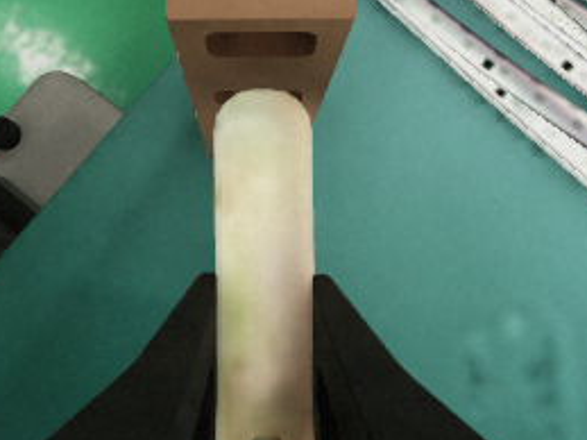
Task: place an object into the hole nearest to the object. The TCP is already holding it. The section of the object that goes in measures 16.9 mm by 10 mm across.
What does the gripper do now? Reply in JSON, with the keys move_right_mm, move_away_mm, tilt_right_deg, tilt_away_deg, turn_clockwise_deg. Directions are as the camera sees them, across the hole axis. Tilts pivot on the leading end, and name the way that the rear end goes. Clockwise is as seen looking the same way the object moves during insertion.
{"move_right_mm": -0.2, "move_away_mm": -5.2, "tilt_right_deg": 0, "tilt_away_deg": -15, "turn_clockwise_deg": -2}
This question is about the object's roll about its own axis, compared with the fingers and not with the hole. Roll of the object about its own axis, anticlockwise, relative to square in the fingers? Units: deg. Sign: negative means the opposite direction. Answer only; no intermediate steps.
-2
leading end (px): [262, 89]
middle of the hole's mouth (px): [260, 45]
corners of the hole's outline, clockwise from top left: [203, 32], [320, 31], [313, 57], [207, 57]
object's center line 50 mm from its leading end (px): [264, 380]
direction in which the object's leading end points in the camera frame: [0.00, -1.00, 0.05]
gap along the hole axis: 6.4 mm
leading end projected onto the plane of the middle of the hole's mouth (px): [262, 55]
